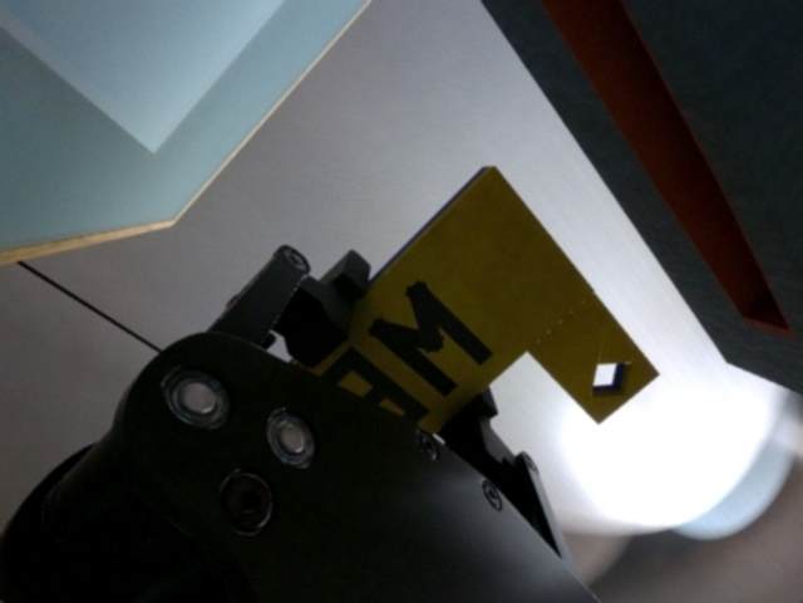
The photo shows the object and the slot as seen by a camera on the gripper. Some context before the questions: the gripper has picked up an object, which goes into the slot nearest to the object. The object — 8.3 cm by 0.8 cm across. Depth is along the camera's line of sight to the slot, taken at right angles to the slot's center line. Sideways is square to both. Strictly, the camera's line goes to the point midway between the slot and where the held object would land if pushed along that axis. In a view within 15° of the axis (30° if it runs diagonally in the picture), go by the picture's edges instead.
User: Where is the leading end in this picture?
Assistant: (582, 281)
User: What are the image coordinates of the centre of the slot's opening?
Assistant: (679, 175)
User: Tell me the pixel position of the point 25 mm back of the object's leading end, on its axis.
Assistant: (513, 342)
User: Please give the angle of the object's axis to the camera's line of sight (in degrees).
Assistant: 77
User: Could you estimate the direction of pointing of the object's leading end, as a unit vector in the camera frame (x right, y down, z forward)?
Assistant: [0.71, -0.69, -0.14]
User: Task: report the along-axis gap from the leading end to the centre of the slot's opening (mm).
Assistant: 15.4
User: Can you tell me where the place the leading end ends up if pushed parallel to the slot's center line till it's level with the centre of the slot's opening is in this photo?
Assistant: (622, 240)
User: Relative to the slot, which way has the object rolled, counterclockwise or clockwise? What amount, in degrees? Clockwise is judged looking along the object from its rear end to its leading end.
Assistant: 1° counterclockwise
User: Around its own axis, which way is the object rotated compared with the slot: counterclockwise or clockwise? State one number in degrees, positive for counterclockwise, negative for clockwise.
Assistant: +1
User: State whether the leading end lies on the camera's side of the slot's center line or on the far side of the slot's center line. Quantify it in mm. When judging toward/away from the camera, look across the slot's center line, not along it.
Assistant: 34.8 mm to the far side
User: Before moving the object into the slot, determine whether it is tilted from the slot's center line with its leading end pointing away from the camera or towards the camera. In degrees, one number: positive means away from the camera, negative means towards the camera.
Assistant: -4
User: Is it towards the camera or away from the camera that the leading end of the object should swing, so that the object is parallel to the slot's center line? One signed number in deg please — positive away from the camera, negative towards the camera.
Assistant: +4
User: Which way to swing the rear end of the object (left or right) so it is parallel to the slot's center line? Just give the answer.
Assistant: right
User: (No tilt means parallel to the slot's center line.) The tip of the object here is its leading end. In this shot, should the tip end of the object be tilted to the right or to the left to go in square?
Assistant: It should be tilted to the left.
